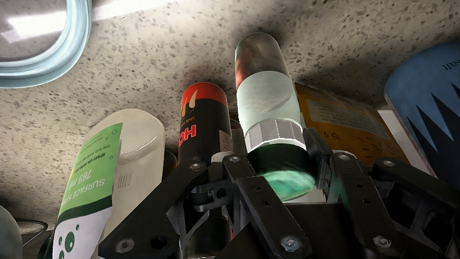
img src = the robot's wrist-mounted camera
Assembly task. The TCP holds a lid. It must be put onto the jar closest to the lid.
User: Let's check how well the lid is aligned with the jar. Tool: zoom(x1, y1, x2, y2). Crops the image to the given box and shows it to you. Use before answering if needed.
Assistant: zoom(220, 90, 350, 220)
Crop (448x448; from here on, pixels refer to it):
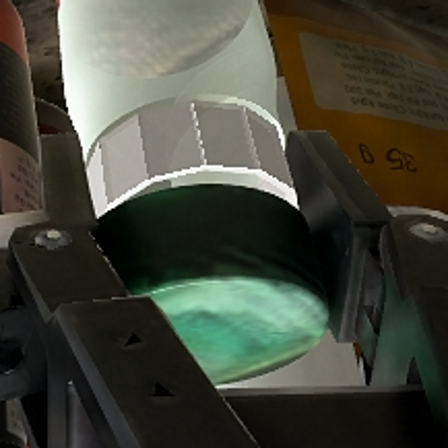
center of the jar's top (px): [197, 226]
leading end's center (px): [190, 250]
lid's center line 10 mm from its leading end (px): [199, 300]
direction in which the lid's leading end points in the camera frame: [-0.03, -0.78, 0.62]
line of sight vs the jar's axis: 58 degrees
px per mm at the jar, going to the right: 5.8
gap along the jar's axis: 2.8 mm
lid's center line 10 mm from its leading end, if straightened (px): [200, 300]
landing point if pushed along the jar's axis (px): [188, 236]
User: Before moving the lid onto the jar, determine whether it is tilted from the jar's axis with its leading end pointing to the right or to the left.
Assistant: right
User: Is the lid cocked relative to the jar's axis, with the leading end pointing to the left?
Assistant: no
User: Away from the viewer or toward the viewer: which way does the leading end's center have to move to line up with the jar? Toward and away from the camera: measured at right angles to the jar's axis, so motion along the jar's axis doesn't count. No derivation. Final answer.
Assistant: toward
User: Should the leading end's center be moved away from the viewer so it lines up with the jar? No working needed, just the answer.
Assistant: no
